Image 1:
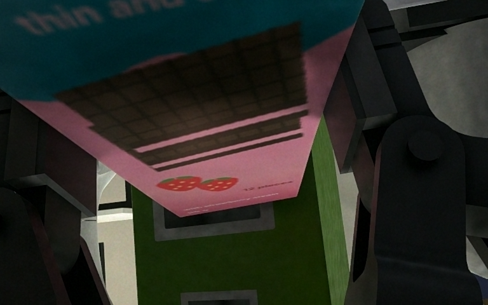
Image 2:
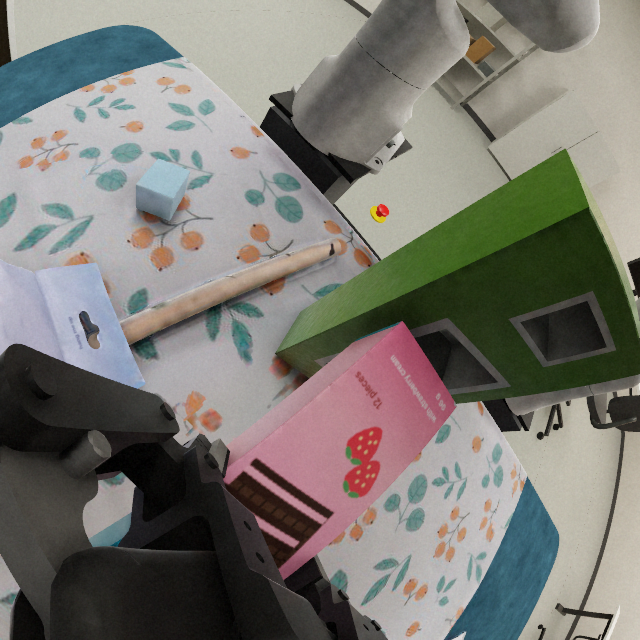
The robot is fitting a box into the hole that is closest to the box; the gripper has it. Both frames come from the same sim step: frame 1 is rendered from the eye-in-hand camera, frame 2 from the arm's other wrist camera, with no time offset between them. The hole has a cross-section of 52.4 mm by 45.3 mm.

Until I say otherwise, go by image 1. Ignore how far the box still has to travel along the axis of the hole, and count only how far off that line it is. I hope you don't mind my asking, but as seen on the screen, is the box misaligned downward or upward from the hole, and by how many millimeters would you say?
Upward, 11 mm
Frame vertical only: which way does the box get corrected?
Toward the bottom
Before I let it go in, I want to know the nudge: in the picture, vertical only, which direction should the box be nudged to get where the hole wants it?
Down
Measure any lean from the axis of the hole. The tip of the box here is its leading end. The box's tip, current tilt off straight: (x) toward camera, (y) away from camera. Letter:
y
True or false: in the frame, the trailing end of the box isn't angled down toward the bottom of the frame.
True
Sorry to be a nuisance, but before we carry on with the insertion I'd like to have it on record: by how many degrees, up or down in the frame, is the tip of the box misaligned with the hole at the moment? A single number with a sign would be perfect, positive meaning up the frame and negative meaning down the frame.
-12°
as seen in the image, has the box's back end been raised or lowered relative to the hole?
it's been raised.
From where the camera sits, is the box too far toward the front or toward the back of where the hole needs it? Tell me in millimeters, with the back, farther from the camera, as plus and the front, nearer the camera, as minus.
-18 mm
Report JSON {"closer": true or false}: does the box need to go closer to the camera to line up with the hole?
{"closer": false}
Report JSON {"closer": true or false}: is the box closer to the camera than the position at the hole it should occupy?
{"closer": true}
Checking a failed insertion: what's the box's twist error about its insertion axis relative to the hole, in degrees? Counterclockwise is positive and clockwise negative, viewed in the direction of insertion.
5°
